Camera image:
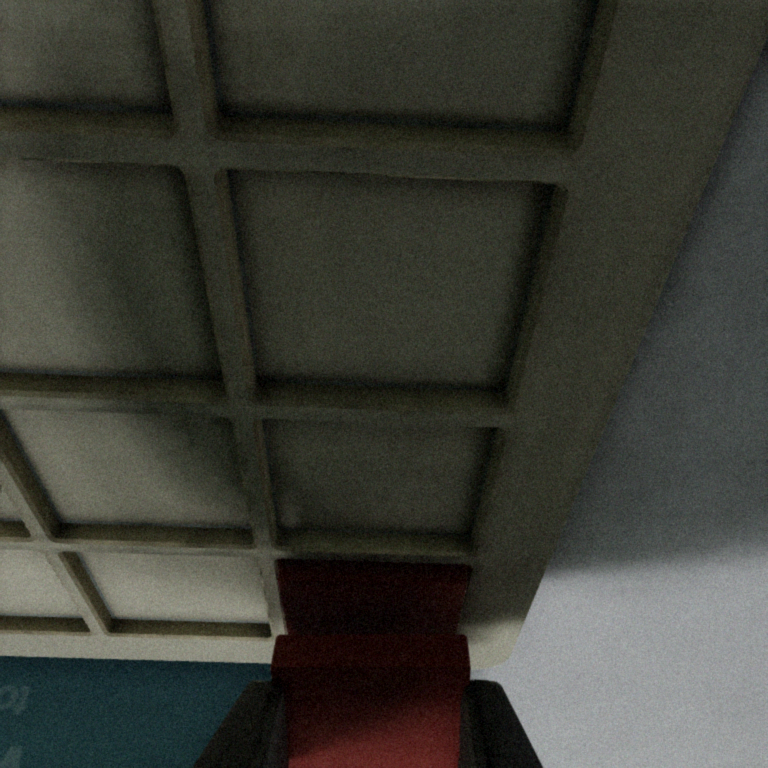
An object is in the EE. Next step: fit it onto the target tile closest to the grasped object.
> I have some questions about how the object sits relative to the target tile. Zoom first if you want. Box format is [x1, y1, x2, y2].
[220, 438, 550, 768]
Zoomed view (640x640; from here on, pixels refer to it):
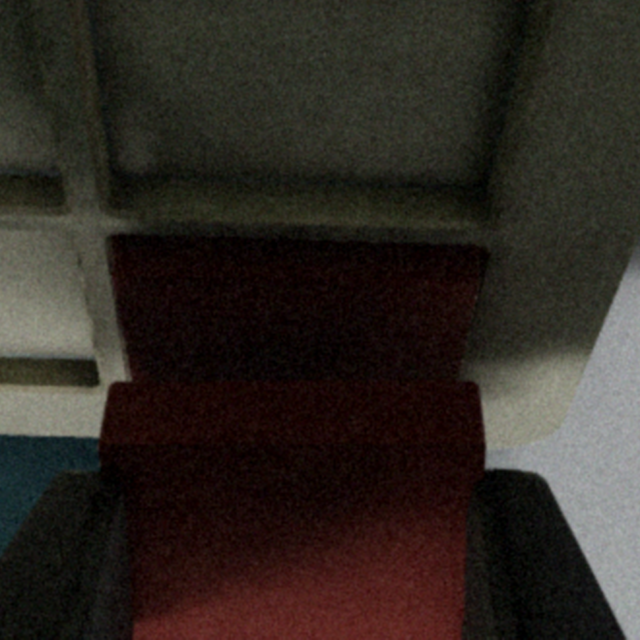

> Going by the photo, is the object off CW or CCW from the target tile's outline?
It's off 2° CCW.

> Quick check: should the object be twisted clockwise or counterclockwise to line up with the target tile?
clockwise

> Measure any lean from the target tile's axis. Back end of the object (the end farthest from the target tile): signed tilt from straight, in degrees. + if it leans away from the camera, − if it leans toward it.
-19°

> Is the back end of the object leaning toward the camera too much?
Yes

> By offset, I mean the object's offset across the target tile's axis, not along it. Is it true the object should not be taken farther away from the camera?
Yes

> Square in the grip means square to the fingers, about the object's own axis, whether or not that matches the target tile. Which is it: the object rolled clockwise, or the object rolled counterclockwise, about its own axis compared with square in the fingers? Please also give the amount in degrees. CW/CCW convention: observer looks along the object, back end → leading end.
2 degrees counterclockwise

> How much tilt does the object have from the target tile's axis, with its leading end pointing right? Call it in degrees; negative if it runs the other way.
0

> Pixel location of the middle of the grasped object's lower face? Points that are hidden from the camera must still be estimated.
(297,504)

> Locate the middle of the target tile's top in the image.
(294,359)

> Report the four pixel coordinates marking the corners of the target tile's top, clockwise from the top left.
(108,275), (483,281), (450,430), (137,425)

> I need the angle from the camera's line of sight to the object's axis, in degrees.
52

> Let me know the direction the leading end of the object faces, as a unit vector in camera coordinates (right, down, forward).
[0.01, -0.48, 0.88]

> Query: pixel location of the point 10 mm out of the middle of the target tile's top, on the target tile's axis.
(291,498)

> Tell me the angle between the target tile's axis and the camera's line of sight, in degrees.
66

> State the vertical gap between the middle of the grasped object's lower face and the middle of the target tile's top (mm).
9.1

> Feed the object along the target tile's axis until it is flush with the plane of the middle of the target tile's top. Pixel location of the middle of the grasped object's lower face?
(299,380)

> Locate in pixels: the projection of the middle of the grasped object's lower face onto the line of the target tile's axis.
(291,485)

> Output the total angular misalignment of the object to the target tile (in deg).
19

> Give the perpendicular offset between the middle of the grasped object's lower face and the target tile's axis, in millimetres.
3.6
